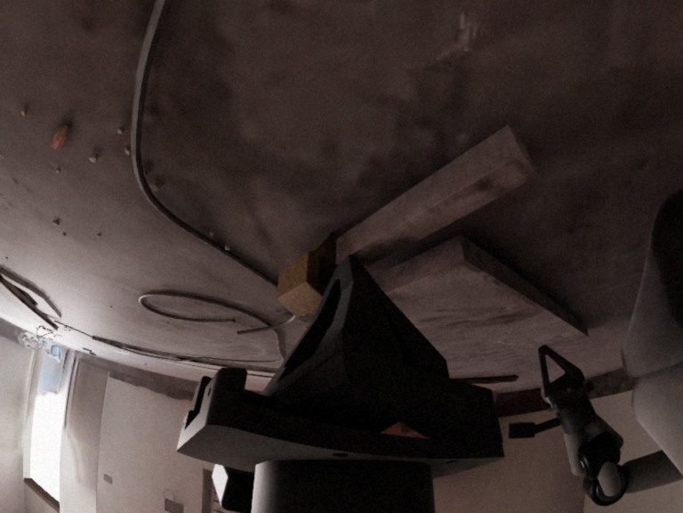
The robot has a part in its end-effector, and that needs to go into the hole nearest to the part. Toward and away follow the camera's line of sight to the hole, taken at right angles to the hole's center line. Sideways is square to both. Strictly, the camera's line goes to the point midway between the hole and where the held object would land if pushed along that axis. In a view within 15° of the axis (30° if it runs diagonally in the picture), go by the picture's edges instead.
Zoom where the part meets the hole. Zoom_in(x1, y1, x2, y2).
zoom_in(290, 190, 440, 340)
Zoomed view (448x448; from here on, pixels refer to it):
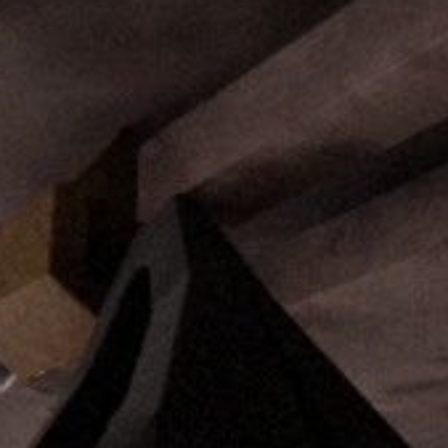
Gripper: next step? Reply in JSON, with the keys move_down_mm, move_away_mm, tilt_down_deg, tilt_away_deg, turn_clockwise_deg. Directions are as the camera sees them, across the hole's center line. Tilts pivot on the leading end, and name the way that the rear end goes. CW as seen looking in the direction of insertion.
{"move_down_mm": 4.2, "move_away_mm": -5.8, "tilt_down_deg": 0, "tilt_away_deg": 0, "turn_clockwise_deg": 0}
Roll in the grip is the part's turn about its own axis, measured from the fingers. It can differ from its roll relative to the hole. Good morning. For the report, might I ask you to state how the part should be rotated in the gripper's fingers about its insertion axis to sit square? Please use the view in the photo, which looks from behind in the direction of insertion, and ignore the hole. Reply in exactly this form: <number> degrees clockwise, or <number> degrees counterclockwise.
11 degrees clockwise
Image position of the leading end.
(171, 195)
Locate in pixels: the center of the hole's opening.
(122, 249)
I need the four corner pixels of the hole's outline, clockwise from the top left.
(88, 199), (158, 223), (156, 299), (83, 277)
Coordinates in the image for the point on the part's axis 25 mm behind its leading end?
(263, 141)
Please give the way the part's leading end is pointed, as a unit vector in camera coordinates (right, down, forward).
[-0.60, 0.36, 0.71]
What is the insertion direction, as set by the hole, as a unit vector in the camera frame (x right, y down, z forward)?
[-0.60, 0.36, 0.72]
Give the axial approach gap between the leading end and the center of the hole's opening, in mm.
13.0
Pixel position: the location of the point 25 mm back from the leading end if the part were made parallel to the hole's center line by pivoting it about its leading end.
(262, 141)
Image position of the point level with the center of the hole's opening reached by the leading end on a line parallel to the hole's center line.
(131, 219)
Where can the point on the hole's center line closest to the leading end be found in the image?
(163, 226)
